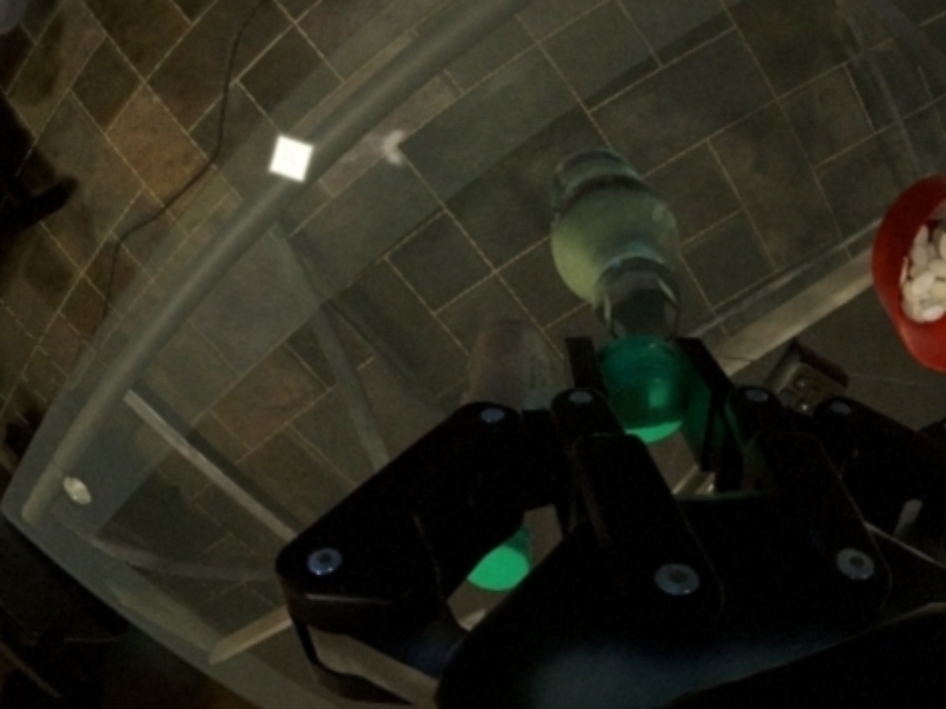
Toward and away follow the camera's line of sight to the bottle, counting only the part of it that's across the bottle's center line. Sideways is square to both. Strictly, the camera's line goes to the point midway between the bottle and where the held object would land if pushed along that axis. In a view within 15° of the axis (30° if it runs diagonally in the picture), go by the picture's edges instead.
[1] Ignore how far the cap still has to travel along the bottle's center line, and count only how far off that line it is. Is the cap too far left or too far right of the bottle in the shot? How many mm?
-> Left, 7.0 mm

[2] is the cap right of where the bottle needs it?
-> no

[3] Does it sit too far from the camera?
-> Yes.

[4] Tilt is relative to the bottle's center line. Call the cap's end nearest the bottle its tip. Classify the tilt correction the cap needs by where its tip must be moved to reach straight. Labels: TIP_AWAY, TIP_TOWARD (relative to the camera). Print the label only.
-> TIP_AWAY

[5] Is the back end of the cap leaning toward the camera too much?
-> No
